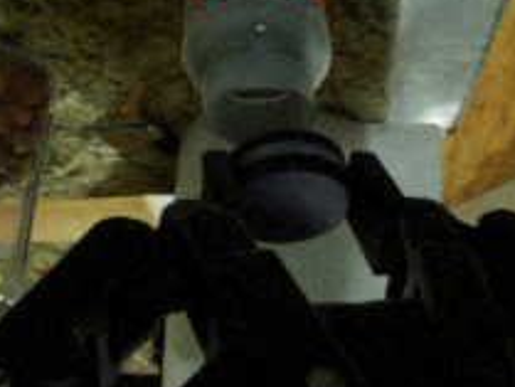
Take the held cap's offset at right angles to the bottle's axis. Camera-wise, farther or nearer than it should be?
Farther
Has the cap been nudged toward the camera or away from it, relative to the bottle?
Away from it
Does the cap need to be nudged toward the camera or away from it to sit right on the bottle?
Toward it
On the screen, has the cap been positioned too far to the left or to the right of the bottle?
It has been positioned too far to the right.
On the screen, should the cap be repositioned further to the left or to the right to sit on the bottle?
It should be repositioned further to the left.
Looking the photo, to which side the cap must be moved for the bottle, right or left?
Left
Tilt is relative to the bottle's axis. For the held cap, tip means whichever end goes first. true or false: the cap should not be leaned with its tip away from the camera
true
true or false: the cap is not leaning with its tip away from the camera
false
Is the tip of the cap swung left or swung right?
It's swung left.
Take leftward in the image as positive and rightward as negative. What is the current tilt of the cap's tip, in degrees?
4°
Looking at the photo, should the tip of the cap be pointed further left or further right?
It should be pointed further right.
